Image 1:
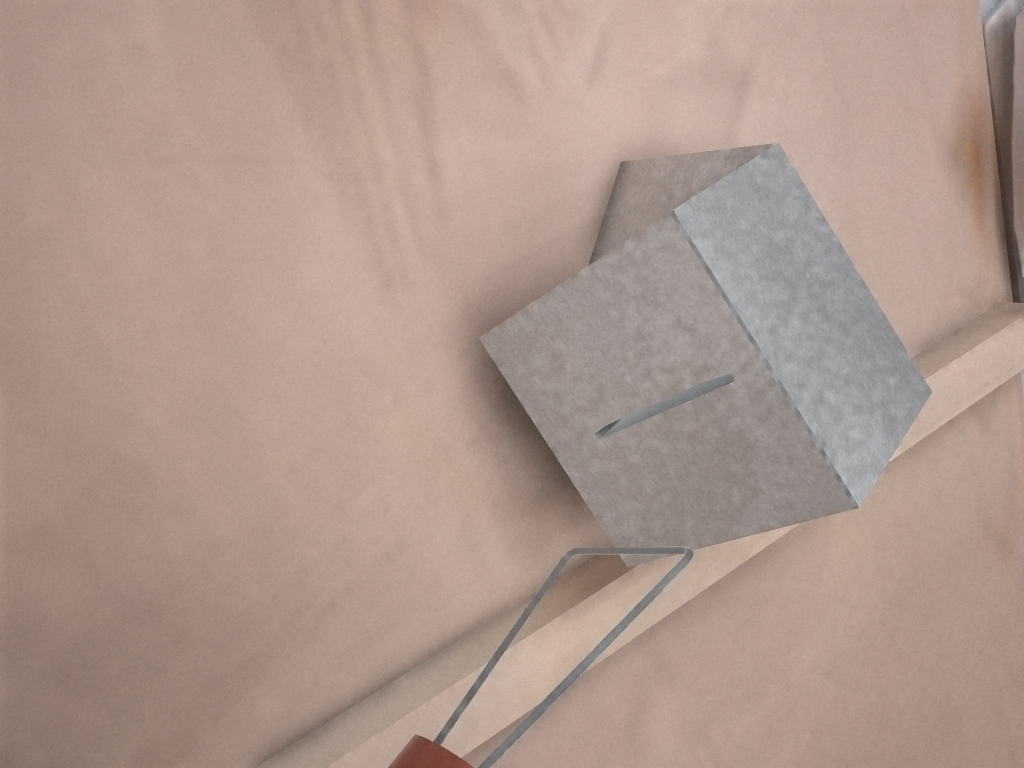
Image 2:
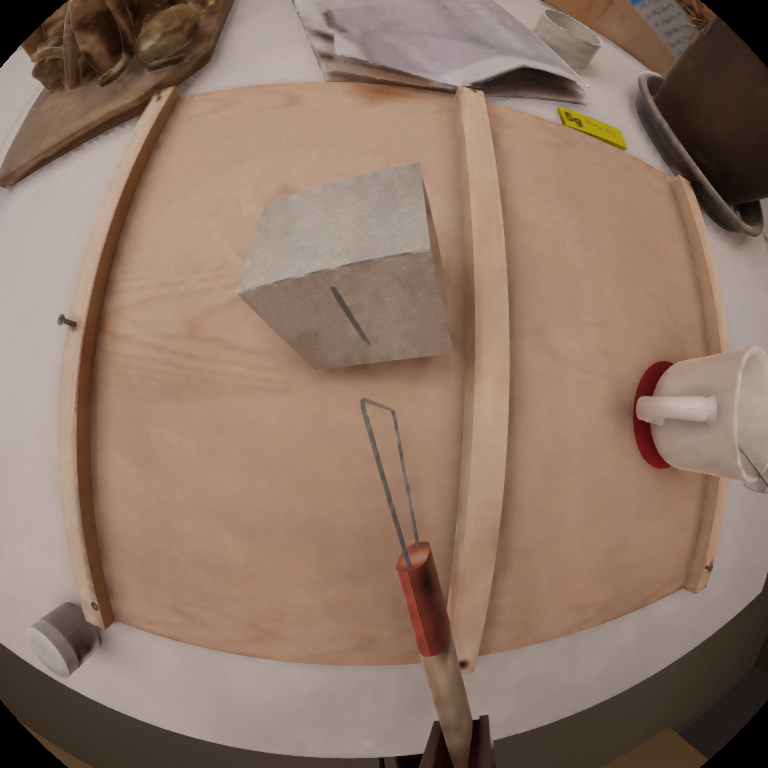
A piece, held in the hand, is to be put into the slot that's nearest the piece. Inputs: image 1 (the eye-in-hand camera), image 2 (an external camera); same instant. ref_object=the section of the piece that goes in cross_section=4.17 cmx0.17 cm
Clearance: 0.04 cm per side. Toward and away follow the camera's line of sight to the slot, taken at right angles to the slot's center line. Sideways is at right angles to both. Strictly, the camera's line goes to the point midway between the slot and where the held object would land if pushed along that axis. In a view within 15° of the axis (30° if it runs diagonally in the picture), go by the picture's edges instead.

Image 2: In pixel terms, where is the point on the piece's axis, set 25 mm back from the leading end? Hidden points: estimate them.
(398, 483)
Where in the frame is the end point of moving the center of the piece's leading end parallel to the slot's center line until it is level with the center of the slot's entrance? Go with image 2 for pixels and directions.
(380, 302)
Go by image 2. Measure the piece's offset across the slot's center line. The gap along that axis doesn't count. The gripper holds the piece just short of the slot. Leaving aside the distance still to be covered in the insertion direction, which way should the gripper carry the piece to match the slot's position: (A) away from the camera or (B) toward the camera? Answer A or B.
A
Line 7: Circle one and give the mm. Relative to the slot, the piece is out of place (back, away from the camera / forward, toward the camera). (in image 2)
Forward, toward the camera, 12.0 mm
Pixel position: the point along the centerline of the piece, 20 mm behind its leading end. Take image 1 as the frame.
(563, 630)
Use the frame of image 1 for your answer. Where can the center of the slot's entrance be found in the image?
(658, 408)
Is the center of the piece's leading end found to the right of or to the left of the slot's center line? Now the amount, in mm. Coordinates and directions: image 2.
9.9 mm right
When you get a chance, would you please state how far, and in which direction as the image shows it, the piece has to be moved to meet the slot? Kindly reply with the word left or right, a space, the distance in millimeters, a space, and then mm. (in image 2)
left 9.9 mm
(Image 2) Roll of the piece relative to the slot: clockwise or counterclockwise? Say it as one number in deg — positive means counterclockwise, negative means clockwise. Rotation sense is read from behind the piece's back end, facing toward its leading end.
-1
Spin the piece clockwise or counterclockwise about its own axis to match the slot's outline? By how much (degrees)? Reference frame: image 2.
1° counterclockwise
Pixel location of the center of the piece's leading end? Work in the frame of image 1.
(627, 547)
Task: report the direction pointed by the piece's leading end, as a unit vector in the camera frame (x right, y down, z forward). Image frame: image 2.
[-0.23, -0.95, 0.20]
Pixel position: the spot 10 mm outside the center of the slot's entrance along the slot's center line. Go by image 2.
(351, 342)
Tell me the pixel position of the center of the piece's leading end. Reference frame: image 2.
(379, 403)
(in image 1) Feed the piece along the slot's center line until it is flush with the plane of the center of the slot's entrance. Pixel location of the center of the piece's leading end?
(718, 448)
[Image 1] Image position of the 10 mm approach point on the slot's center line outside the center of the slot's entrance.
(635, 429)
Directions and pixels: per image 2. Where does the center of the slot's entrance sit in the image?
(352, 320)
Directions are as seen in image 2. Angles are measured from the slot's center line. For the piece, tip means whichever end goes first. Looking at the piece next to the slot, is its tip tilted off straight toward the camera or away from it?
Its tip is tilted off toward the camera.
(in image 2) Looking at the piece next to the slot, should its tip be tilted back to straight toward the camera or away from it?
Its tip should be tilted back away from the camera.
